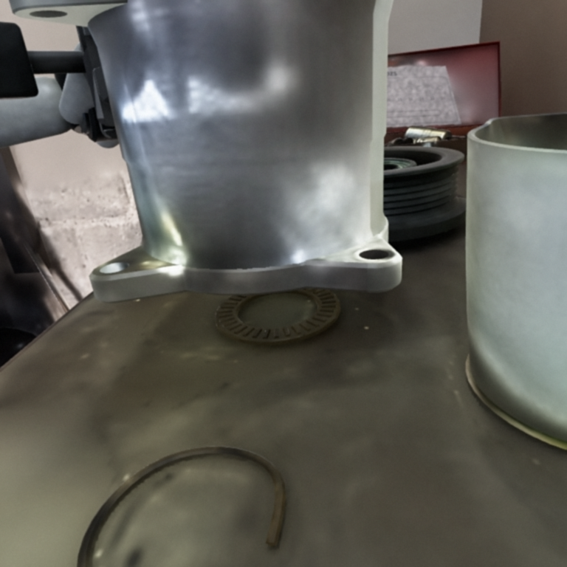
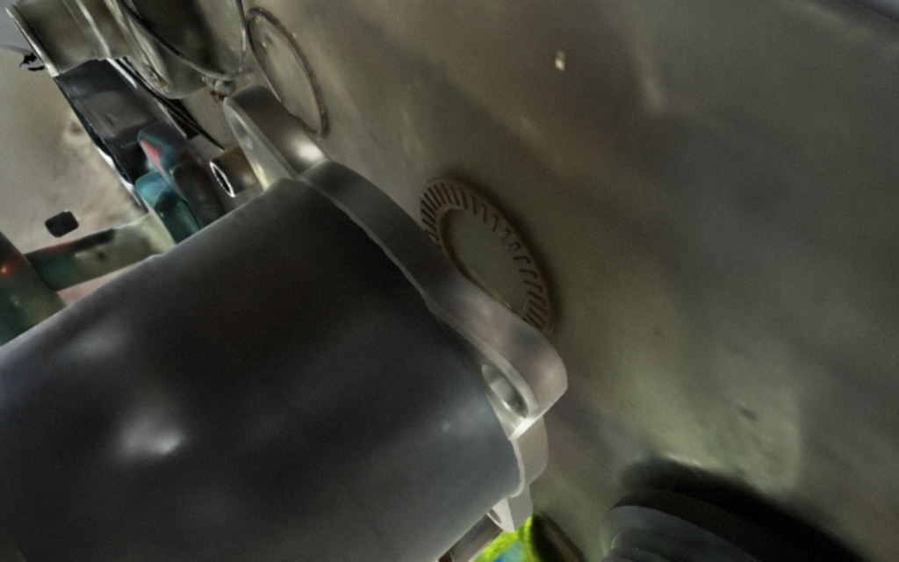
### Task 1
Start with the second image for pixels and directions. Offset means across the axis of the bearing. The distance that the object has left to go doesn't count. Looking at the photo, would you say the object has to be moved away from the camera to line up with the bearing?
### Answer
Yes
